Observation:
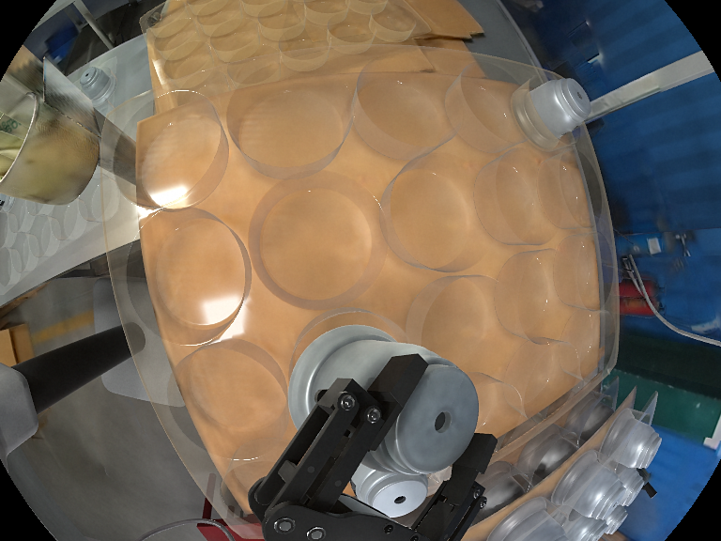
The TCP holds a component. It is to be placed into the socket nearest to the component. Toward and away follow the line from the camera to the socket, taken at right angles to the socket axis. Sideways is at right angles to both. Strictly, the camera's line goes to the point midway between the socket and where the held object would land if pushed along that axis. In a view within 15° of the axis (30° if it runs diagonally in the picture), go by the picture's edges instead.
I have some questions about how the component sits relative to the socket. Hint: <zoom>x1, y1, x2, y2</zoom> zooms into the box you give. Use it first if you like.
<zoom>260, 261, 540, 541</zoom>
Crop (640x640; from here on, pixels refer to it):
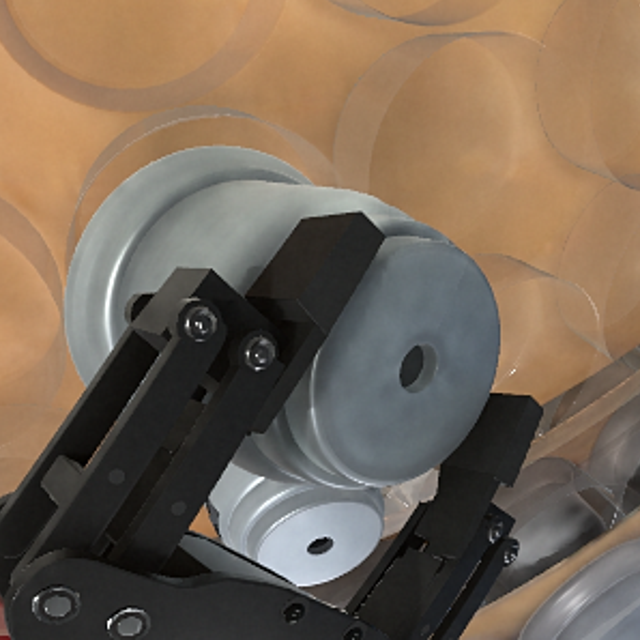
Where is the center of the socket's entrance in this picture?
(219, 265)
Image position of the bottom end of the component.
(219, 301)
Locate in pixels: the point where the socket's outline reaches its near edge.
(155, 130)
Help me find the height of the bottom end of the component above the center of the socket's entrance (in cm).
2.7 cm
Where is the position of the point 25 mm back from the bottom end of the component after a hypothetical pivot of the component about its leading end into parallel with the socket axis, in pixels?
(238, 342)
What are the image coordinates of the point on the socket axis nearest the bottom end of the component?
(238, 299)
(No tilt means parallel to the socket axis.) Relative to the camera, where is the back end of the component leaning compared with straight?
Toward the camera
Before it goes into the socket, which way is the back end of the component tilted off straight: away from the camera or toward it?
The back end is tilted 6° toward the camera.
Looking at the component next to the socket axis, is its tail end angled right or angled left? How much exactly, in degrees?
right, 20°
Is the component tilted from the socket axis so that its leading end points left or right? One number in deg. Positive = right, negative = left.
-20
